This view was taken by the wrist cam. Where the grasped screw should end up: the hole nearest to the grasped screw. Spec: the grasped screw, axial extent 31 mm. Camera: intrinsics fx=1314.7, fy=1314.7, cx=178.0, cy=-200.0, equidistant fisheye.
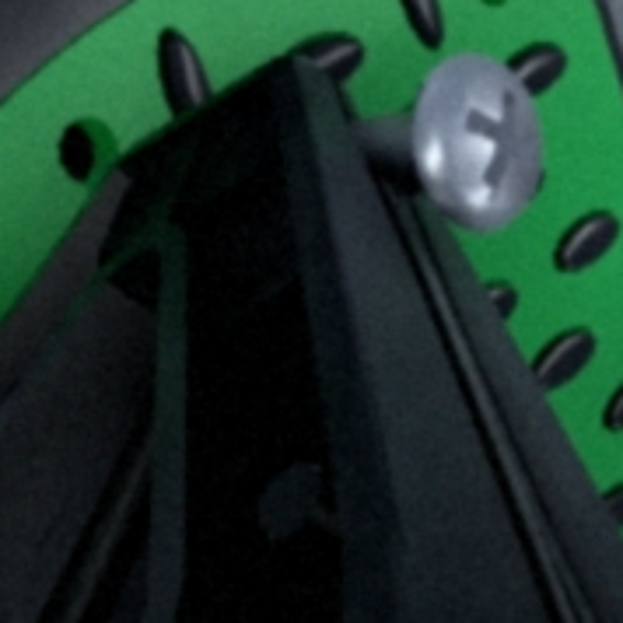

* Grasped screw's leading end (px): [113, 190]
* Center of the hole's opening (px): [89, 151]
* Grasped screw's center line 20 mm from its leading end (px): [333, 164]
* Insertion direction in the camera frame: [-0.52, 0.29, 0.80]
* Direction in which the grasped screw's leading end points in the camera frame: [-0.57, 0.30, 0.76]
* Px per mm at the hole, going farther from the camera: 14.2
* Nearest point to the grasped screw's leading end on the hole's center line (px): [105, 149]
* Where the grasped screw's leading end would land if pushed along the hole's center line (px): [96, 191]
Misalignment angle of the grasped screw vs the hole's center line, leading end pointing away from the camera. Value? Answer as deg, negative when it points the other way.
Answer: -3
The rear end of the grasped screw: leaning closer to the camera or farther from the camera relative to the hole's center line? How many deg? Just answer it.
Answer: 3° farther
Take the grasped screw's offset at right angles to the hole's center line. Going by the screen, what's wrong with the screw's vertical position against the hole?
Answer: It's low
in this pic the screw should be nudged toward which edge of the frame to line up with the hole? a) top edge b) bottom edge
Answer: a
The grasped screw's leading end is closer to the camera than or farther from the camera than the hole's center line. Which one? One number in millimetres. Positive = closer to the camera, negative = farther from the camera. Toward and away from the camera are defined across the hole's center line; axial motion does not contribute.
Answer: -0.3
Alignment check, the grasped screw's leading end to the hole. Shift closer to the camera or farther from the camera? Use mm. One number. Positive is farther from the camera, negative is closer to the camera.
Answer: -0.3
